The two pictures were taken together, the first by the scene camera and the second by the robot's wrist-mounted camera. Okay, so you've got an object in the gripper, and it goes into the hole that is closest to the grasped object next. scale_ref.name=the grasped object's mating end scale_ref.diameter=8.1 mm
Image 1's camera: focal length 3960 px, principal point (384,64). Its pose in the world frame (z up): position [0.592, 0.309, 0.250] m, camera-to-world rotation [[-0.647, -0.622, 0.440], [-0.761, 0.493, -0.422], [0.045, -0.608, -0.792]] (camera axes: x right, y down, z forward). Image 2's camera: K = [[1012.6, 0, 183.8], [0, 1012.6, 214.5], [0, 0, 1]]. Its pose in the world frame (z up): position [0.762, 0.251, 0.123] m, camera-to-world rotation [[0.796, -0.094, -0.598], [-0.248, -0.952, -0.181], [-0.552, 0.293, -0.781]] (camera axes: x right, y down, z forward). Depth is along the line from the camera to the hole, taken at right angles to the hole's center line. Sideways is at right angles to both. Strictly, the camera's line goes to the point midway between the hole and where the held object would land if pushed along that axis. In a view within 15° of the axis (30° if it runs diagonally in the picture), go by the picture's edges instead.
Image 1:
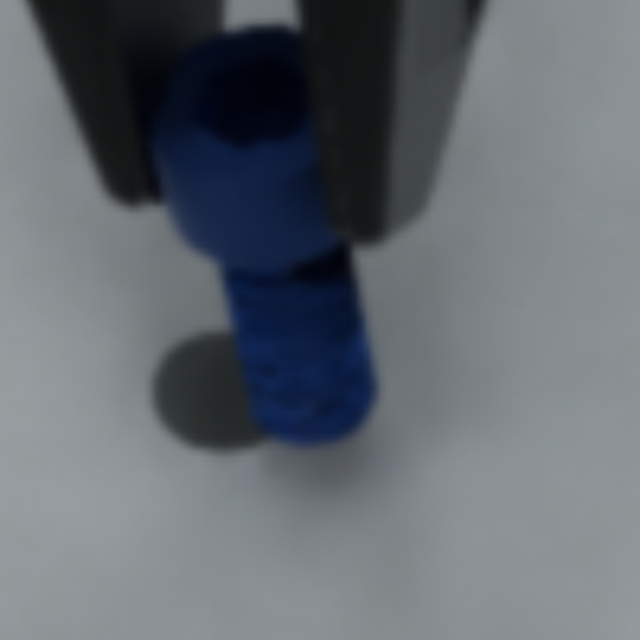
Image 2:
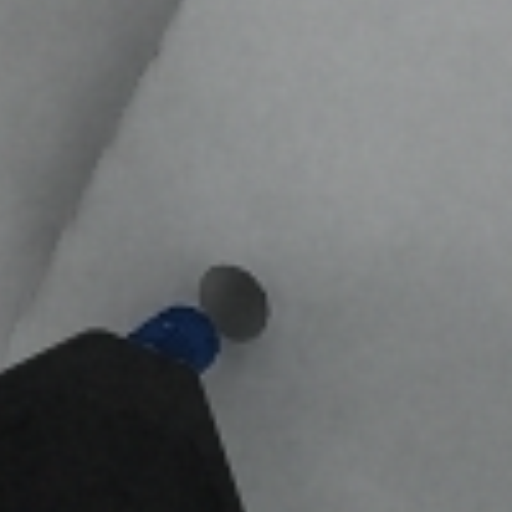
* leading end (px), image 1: (314,400)
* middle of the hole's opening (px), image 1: (223,390)
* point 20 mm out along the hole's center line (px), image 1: (228,210)
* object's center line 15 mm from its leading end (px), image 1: (283,247)
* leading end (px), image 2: (185,338)
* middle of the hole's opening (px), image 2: (232,303)
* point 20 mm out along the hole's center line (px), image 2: (124,379)
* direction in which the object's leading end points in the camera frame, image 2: [0.41, -0.22, 0.88]
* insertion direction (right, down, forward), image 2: [0.55, -0.29, 0.78]
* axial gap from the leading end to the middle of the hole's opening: 2.6 mm
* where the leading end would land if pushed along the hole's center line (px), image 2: (198,329)
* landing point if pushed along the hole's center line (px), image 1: (313,423)

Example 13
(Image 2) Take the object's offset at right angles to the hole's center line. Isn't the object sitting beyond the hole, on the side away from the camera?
Yes

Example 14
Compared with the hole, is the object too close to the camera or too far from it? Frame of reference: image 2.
Too far

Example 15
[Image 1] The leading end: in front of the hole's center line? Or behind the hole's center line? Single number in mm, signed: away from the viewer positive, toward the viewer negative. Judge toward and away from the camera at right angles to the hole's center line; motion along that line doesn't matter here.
-2.2
